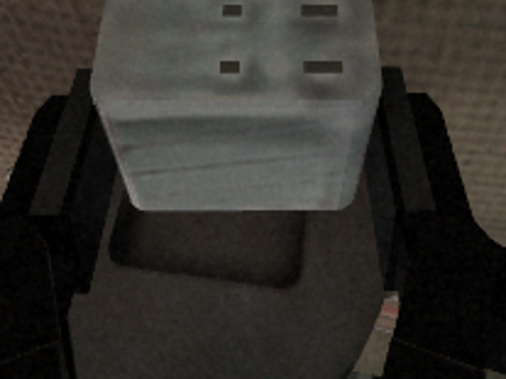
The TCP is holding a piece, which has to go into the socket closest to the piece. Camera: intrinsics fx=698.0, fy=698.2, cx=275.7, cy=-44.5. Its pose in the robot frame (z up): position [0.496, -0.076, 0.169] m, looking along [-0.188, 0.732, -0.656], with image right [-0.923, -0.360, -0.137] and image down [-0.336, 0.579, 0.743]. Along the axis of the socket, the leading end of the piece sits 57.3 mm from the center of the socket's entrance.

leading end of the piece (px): [243, 155]
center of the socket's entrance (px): [211, 220]
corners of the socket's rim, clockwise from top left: [133, 157], [310, 180], [299, 291], [103, 263]
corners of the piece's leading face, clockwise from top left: [140, 104], [347, 103], [357, 211], [126, 213]
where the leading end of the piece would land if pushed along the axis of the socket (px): [247, 240]
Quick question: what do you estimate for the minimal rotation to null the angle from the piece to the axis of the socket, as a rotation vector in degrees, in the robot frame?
[1, 0, 0]
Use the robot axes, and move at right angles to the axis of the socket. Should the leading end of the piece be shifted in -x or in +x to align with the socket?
+x
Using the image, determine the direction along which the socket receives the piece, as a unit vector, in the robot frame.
[-0.35, 0.94, 0.00]
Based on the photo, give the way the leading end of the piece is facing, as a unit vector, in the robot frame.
[-0.35, 0.94, -0.01]
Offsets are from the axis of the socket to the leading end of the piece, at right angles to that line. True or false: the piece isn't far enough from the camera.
True
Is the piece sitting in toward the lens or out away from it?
in
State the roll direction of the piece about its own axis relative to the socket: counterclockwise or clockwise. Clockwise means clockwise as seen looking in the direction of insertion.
counterclockwise
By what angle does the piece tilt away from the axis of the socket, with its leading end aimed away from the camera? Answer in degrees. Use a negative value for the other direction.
1
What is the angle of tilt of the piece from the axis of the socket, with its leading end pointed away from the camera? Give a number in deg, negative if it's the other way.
1
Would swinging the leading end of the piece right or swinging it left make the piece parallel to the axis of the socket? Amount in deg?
0°
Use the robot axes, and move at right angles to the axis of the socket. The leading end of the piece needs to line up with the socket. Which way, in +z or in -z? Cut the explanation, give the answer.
-z
